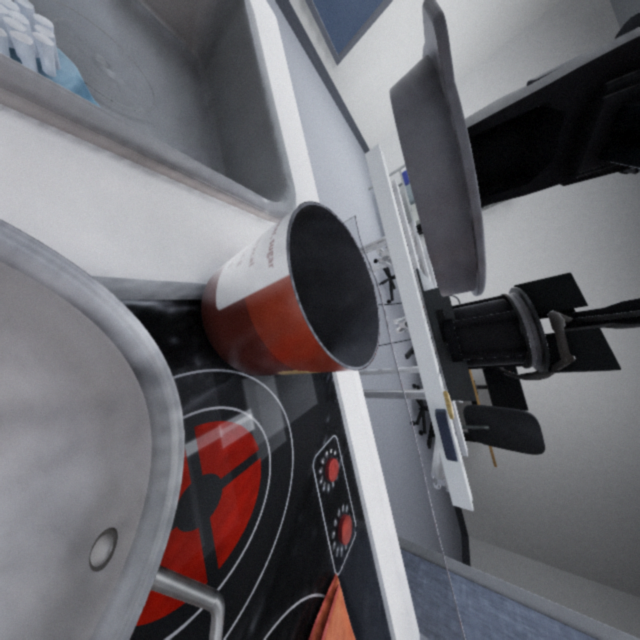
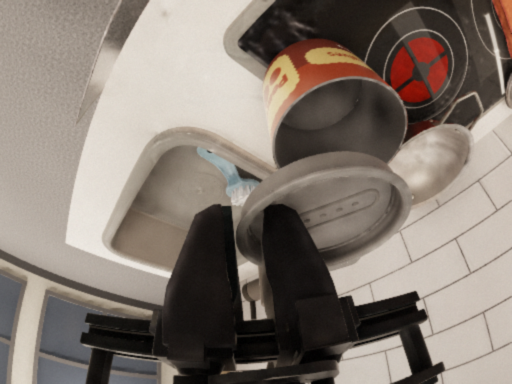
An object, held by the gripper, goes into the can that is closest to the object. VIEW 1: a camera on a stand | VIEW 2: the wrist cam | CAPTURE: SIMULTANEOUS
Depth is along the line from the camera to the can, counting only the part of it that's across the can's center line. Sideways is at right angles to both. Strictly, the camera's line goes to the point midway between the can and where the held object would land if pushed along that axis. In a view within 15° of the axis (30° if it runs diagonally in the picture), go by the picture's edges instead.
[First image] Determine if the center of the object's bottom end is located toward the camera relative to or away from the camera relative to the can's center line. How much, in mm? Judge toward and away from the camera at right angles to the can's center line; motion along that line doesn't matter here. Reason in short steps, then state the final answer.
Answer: The first image: leading end at [418, 209], can at [347, 285]
The second image: leading end at [322, 212], can at [344, 143]
Let g be the gap along the axis, d the offset away from the first image's camera, and s the offset downward in the first image
s ≈ -15.0 mm
In the first image it looks 30.7 mm out along the axis: 0.91 g + 0.41 d + 0.04 s = 30.7
In the second image it looks 19.9 mm out along the axis: 0.7 g - 0.59 d - 0.39 s = 19.9
Solving: g = 29.4 mm, d = 11.1 mm
Answer: away, 11.1 mm
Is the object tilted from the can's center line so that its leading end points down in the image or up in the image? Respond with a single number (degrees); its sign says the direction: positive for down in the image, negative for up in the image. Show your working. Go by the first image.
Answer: Leading end at [418, 209]
10 mm back along its center line: [454, 192]
If it were straight, that would be at [454, 191]
The difference has a component of 0.7 px down in the image
At about 3.44 px/mm, that's 0.7 / 3.44 = 0.2 mm
Its tail end leans asin(0.2 / 10) = 1° that way, so its leading end points up in the image
Answer: -1
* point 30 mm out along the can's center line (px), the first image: [433, 254]
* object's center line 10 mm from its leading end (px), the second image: [328, 234]
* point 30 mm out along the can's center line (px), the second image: [368, 195]
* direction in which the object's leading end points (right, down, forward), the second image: [-0.08, -0.75, 0.65]
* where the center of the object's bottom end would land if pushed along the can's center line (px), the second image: [306, 159]
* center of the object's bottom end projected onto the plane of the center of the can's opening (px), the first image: [344, 246]
